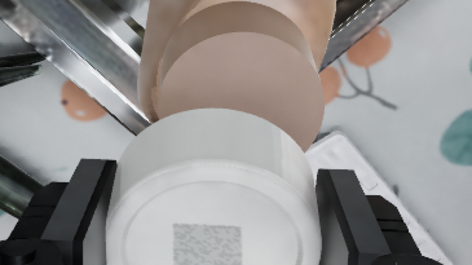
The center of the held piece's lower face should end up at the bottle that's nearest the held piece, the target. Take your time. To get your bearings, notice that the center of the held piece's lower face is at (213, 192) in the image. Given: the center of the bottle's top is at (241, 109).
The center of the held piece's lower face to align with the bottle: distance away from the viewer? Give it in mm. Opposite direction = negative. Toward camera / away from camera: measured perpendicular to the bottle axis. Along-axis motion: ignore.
-9.8

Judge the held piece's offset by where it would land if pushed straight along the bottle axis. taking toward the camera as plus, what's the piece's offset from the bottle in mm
-9.8 mm

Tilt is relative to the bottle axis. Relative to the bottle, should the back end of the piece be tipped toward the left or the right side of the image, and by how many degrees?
Toward the right side, 2 degrees

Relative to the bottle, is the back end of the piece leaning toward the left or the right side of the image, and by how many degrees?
Toward the left side, 2 degrees

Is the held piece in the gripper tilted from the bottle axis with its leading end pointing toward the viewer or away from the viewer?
Toward

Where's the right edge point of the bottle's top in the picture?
(326, 103)

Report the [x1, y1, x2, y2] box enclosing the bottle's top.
[157, 32, 324, 179]

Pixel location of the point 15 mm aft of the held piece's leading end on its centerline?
(212, 243)

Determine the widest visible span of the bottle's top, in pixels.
167 px

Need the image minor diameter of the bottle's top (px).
146 px

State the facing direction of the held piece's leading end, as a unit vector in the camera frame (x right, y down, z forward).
[0.00, -0.45, 0.89]

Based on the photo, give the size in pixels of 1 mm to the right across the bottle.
4.6

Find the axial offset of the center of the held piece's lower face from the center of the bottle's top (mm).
16.3 mm

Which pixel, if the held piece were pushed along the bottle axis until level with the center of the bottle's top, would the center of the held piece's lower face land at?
(212, 149)
